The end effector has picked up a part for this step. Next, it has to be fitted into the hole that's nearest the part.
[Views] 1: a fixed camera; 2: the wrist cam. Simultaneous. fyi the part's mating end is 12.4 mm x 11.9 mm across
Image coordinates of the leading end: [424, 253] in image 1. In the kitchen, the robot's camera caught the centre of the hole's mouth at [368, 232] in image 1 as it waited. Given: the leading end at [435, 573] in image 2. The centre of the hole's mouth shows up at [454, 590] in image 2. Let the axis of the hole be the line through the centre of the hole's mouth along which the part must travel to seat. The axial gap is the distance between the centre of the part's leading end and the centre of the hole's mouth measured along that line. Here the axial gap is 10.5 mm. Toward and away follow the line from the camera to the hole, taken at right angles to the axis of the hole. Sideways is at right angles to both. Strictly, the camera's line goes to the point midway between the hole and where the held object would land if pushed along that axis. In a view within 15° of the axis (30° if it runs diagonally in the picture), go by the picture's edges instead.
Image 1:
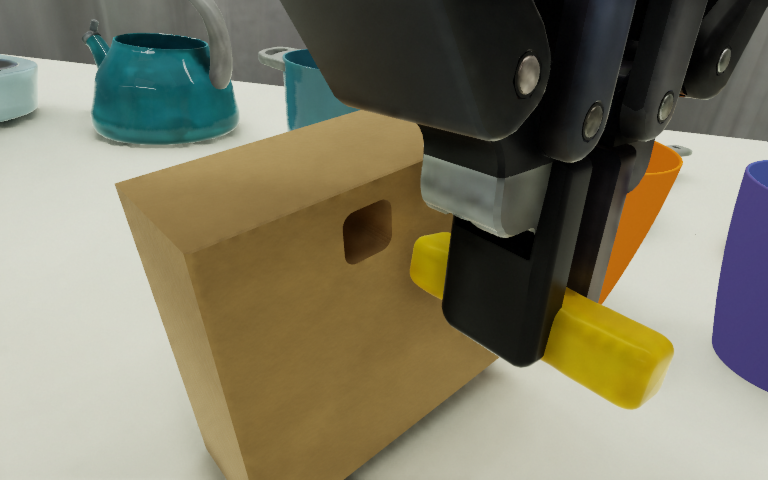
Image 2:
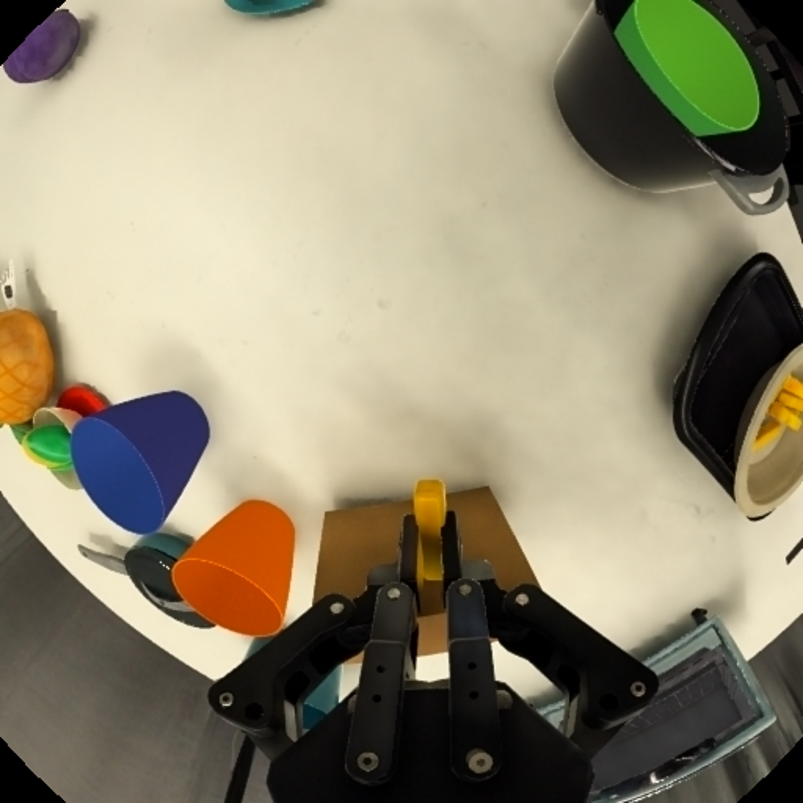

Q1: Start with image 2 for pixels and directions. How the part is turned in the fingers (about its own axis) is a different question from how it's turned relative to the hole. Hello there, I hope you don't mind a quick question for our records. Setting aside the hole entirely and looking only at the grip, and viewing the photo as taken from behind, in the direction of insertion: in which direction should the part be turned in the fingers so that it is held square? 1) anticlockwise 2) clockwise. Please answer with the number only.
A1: 1
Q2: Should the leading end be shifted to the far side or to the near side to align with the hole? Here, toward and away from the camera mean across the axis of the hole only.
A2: near side
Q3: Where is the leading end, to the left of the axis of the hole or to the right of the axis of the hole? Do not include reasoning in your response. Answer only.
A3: left
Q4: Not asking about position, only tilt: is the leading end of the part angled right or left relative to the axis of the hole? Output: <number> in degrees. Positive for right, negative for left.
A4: -1.0
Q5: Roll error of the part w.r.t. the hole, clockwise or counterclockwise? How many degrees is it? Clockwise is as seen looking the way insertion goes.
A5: clockwise, 14.4°
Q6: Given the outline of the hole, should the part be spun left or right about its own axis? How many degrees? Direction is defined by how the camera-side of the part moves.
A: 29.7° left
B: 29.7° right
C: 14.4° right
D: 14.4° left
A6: C
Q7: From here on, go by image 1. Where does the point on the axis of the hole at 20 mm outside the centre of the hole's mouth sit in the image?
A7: [430, 269]
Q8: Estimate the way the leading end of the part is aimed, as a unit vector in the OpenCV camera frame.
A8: [-0.64, -0.36, 0.68]
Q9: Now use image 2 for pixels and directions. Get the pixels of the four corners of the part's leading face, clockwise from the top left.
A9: [425, 564], [448, 564], [446, 582], [423, 581]
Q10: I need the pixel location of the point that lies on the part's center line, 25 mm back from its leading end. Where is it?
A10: [432, 537]
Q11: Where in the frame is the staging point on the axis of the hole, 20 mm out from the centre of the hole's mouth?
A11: [453, 563]
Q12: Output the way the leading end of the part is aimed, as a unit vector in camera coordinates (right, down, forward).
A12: [0.11, 0.91, 0.40]
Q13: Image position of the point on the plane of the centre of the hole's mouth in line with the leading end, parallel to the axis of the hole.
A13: [437, 586]
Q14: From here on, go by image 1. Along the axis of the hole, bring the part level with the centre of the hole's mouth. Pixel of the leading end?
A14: [394, 236]
